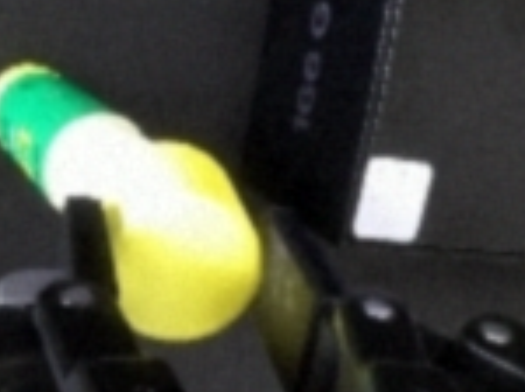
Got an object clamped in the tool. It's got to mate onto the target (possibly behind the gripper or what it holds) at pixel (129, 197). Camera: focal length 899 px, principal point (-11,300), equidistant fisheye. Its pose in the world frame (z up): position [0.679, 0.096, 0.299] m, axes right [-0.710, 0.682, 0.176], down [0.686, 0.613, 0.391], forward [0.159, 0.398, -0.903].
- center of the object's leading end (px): (162,210)
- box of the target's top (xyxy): [77, 145, 179, 247]
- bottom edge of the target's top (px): (126,248)
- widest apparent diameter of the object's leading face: 144 px
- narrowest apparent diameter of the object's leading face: 130 px
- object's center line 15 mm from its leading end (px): (173,240)
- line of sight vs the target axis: 25°
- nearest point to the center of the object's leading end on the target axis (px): (158,223)
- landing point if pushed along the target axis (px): (133,185)
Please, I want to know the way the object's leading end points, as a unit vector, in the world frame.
[-0.22, 0.07, -0.97]
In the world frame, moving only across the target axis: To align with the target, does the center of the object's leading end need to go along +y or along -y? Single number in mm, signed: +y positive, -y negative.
2
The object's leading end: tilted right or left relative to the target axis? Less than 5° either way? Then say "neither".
right
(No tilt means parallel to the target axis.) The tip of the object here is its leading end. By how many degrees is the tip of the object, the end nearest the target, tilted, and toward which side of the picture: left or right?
12° to the right
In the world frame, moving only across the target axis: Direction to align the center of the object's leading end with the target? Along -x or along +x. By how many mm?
3 mm +x
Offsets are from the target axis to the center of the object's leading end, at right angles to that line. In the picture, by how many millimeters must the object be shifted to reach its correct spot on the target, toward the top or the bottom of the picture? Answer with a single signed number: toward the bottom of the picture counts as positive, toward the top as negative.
+3 mm
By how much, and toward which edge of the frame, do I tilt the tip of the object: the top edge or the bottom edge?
6° toward the bottom edge
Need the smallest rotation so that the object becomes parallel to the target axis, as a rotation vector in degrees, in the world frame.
[-4, -13, 0]
